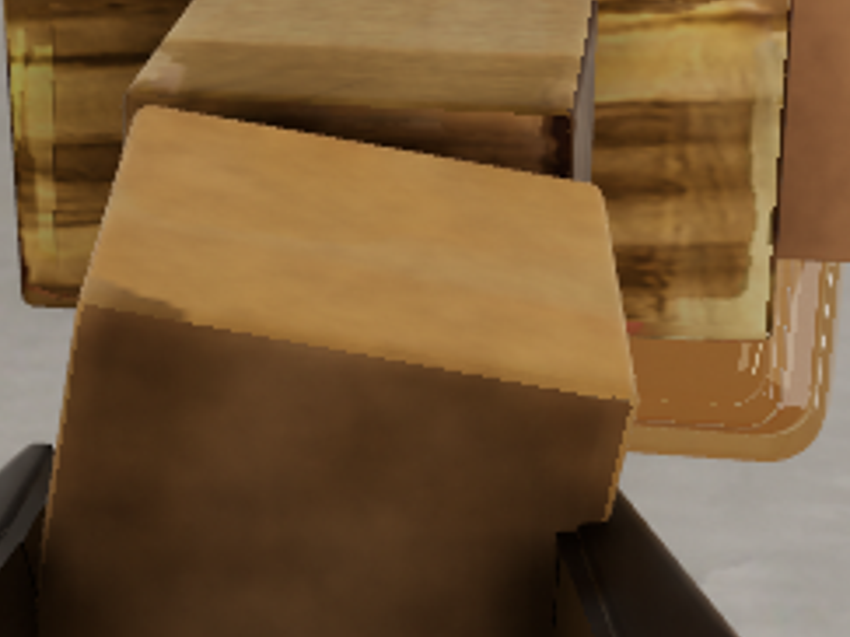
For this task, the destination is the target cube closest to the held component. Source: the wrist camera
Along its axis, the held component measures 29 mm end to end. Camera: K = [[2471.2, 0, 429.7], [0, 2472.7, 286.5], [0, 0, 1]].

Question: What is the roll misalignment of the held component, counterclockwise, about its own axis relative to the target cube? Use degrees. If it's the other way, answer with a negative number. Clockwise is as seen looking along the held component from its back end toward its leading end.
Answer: -10.3
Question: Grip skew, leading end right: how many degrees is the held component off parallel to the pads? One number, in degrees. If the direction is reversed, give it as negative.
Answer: -0.1
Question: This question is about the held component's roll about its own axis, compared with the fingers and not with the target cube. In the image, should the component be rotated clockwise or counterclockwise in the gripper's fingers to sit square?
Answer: counterclockwise
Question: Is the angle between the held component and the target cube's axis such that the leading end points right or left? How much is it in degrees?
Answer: left, 6.8°
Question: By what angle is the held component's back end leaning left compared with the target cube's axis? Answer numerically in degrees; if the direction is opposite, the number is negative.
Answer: -6.8
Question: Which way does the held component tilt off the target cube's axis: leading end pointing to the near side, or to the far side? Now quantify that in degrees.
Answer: 0.0°
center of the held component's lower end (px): (332, 349)
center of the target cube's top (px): (344, 315)
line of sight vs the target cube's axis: 24.4°
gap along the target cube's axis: 4.7 mm
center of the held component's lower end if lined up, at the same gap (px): (334, 344)
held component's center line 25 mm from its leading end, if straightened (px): (264, 536)
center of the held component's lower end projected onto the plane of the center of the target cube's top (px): (342, 320)
